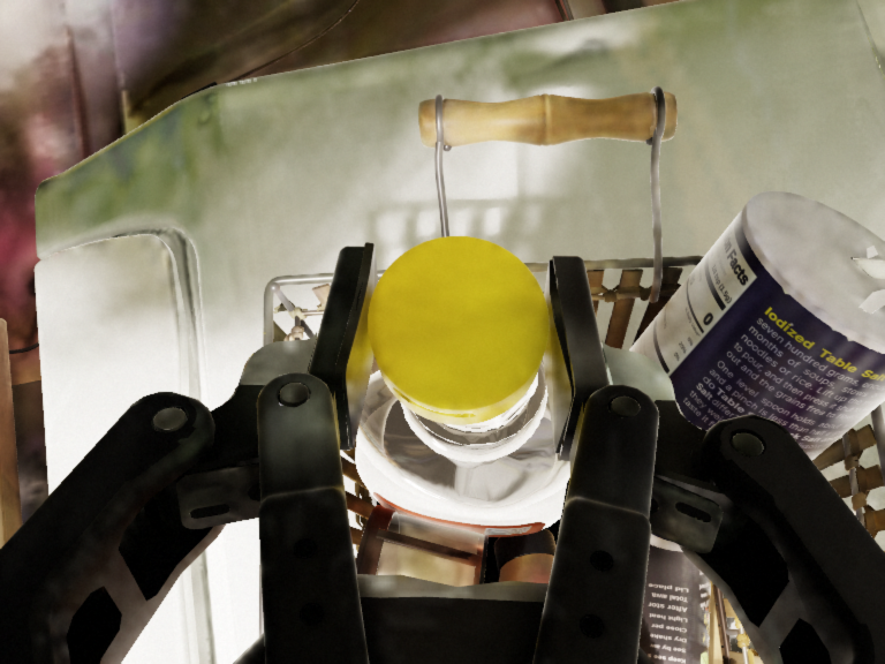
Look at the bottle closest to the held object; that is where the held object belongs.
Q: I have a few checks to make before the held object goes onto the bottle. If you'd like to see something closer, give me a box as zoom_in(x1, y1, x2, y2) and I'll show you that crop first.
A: zoom_in(340, 230, 600, 490)
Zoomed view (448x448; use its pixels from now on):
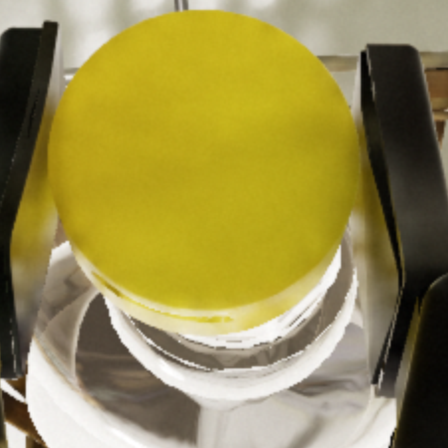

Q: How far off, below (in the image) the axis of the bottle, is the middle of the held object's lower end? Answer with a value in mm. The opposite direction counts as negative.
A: -0.2

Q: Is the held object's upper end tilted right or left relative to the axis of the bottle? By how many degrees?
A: left, 1 degree
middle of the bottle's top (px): (234, 217)
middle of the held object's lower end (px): (203, 192)
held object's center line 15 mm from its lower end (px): (203, 156)
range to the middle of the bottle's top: 17.4 cm
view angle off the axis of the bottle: 14 degrees
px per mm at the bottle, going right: 7.9

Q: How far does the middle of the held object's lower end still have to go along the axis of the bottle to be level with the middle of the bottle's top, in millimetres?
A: Can't tell exactly from nearly end-on: probably 0 to 17 mm. A side view would settle it.
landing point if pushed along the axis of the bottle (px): (203, 216)
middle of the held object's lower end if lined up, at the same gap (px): (237, 194)
